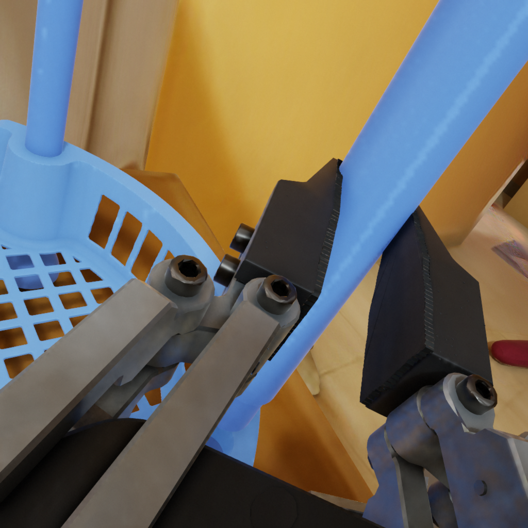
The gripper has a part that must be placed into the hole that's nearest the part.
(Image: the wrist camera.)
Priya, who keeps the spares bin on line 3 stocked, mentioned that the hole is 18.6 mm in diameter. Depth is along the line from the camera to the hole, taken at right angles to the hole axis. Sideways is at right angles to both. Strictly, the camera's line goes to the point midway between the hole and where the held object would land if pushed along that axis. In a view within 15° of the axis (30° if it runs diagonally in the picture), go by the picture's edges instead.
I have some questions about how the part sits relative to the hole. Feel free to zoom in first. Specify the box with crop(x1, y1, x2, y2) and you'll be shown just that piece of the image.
crop(150, 360, 270, 480)
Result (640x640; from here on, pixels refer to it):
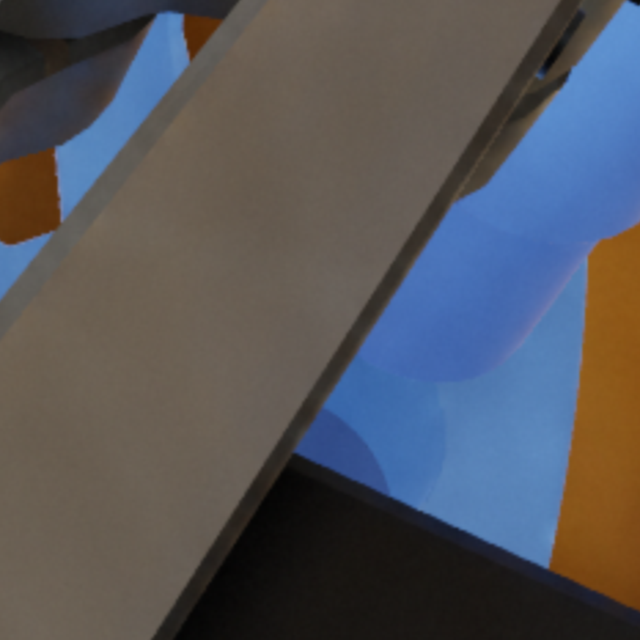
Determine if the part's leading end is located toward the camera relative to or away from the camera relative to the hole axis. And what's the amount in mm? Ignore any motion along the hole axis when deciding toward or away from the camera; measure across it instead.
Away, 0.4 mm
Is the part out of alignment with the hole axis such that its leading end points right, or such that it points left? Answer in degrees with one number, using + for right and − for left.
-3.1
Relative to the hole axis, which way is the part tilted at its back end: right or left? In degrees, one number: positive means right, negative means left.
3.1
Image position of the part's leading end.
[411, 269]
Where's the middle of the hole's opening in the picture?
[323, 417]
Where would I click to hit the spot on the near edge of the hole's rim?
[265, 520]
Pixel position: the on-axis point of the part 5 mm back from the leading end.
[438, 229]
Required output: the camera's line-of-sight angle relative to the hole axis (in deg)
35.3 degrees
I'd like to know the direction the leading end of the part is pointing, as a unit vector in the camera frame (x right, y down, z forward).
[-0.41, 0.72, 0.56]
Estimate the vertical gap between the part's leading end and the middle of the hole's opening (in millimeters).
18.5 mm
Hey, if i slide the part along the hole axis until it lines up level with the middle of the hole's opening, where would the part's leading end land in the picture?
[330, 416]
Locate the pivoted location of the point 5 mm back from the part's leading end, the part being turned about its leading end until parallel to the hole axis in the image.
[435, 227]
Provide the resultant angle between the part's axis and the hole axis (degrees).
3.1 degrees
